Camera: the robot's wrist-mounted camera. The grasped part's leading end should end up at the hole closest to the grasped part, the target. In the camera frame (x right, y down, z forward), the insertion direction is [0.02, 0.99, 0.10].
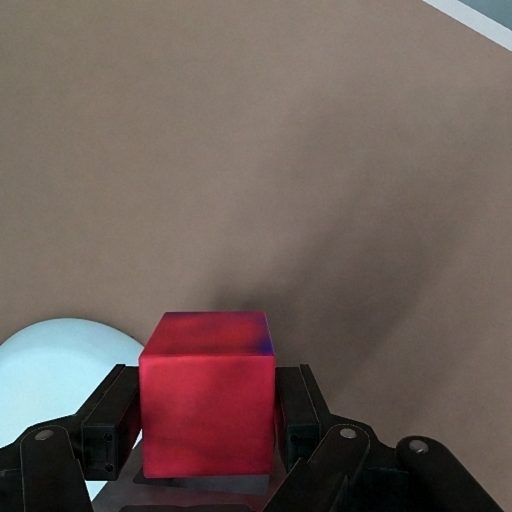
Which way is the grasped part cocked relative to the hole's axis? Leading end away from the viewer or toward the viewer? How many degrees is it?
away, 4°
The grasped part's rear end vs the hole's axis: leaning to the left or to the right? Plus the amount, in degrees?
right, 1°
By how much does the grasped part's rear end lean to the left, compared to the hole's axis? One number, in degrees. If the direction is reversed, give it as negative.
-1
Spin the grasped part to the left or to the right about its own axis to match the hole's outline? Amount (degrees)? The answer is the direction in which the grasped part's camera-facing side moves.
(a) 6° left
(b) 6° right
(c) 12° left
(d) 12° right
c
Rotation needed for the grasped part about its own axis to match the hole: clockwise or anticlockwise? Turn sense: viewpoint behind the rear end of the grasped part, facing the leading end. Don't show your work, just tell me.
clockwise
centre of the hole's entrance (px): (215, 446)
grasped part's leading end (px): (212, 435)
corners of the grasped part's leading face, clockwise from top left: (167, 405), (263, 403), (273, 476), (142, 480)
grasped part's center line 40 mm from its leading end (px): (211, 350)
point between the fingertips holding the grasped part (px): (214, 380)
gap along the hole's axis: 5 mm
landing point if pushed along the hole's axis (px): (213, 446)
